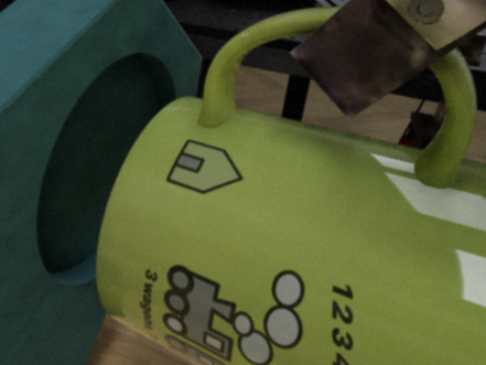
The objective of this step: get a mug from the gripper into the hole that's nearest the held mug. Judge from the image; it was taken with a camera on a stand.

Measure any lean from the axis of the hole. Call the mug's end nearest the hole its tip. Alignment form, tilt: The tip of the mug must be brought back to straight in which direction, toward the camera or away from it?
The tip must be brought back 2° toward the camera.

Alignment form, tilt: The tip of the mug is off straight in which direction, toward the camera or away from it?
The tip is off straight by 2° away from the camera.

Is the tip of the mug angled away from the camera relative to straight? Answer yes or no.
yes

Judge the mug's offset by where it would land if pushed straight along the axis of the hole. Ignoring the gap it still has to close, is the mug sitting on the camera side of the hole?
No

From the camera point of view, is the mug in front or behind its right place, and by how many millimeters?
Behind, 8.8 mm

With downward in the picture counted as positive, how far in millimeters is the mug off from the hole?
+6.4 mm

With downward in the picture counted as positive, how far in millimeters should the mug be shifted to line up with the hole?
-6.4 mm

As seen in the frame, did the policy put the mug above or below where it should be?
Below
